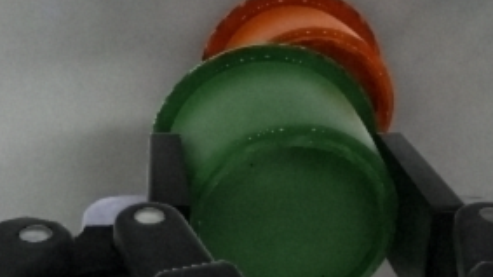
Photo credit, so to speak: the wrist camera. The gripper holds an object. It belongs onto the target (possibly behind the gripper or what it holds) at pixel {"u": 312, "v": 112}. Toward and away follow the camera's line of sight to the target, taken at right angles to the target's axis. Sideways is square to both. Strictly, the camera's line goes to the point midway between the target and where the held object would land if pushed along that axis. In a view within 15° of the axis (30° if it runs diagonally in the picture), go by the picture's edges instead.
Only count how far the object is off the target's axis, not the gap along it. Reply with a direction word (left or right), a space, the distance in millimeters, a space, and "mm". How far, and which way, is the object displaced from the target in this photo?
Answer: left 14.8 mm

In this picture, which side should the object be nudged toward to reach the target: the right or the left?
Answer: It should be nudged toward the right.

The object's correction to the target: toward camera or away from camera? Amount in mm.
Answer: Toward camera, 1.4 mm.

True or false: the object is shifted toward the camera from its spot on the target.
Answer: False

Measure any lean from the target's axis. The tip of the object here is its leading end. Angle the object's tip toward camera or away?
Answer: away

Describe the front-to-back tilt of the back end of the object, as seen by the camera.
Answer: Leaning away from the camera
